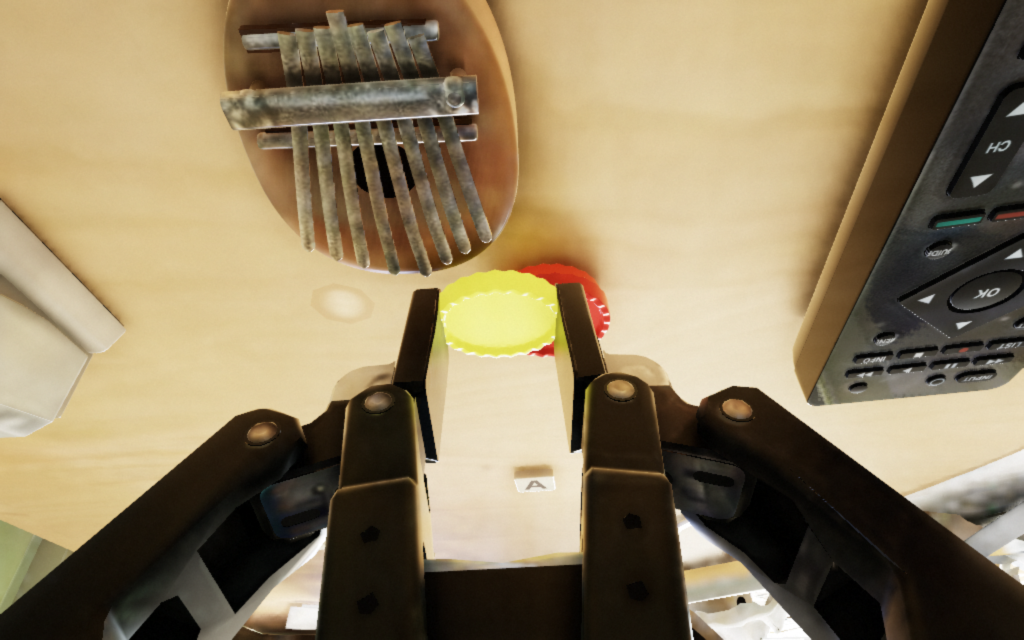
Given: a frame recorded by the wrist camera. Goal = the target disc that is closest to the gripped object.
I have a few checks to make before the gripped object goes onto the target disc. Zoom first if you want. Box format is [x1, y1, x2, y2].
[370, 60, 740, 430]
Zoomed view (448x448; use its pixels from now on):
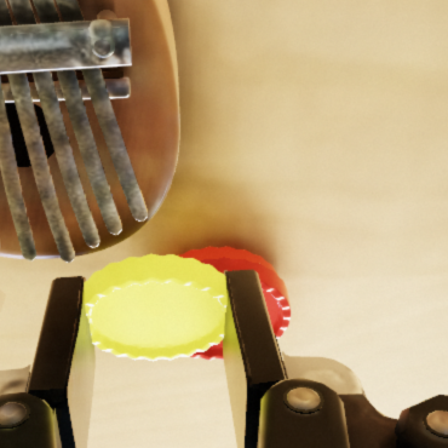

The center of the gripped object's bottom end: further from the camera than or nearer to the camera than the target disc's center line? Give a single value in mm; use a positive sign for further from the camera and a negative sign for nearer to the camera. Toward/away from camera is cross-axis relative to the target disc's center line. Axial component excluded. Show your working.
Leading end at (156, 299), target disc at (221, 322)
Gap along the axis ≈ 5.0 mm
Pushed straight on, it lands at (156, 280)
Its miss has a component of 45.0 px nearer to the camera
Scale that way ≈ 2.83 px/mm
Offset = 45.0 / 2.83 = 15.9 mm
=> -15.9

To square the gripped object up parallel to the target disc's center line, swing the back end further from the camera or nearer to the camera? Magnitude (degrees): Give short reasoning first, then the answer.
If it were straight, the gripped object would be seen about 51° from end-on
It's seen about 57° from end-on
Its back end leans 57 - 51 = 6° further from the camera, so its leading end points nearer to the camera
=> 6 degrees nearer

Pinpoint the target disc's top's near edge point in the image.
(221, 276)

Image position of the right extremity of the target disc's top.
(291, 319)

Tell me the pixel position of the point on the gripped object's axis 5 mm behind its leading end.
(157, 319)

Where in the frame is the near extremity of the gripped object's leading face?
(150, 252)

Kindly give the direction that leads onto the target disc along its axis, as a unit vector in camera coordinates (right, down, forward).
[-0.02, -0.80, 0.61]

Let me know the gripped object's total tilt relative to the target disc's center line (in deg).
6
